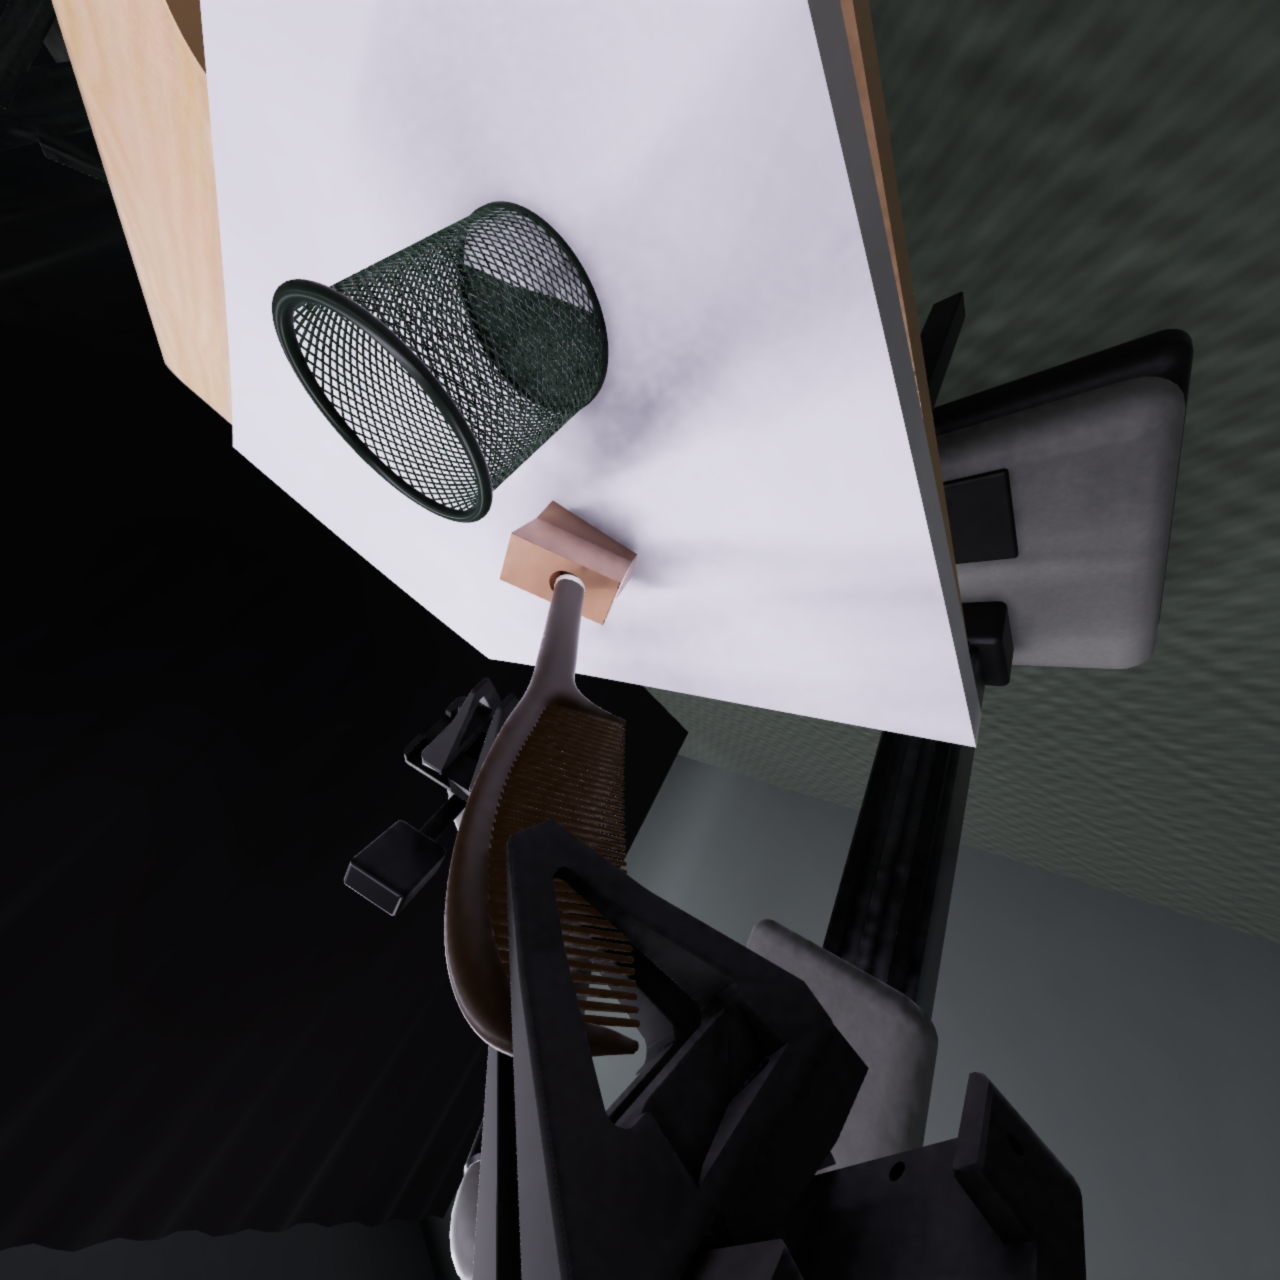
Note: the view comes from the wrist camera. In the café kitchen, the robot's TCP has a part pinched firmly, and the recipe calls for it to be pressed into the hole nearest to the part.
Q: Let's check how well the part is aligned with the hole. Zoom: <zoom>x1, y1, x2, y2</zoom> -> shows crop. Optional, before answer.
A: <zoom>510, 540, 640, 670</zoom>
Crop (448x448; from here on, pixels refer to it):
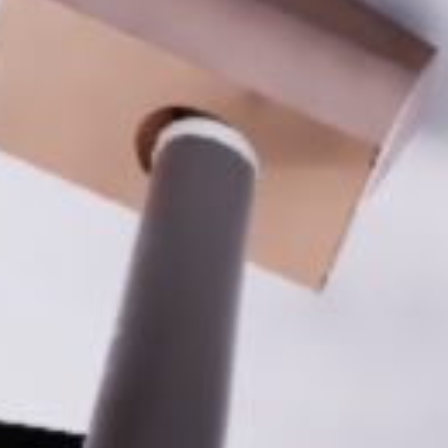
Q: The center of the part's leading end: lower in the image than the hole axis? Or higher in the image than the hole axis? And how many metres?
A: Higher, 0.0066 m
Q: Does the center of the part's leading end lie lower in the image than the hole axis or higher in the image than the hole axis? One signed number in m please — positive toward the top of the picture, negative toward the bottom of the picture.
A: 0.0066
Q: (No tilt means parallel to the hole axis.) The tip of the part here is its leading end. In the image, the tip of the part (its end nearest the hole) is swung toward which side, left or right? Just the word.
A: left
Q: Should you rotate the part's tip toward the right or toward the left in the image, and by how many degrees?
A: Toward the right, 12°
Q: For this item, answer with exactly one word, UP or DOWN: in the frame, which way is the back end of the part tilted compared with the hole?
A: DOWN
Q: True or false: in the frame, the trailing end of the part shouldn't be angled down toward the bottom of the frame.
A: True
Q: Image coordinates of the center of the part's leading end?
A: [209, 151]
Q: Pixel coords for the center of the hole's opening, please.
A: [196, 159]
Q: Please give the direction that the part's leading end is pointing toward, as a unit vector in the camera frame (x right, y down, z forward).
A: [-0.06, -0.55, 0.84]
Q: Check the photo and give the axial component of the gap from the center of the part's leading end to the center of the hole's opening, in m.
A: 0.0118 m
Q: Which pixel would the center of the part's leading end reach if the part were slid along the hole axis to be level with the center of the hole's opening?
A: [227, 129]
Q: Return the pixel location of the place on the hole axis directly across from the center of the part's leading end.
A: [177, 182]
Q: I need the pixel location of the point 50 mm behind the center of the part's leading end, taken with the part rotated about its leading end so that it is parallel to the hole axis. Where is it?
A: [115, 266]
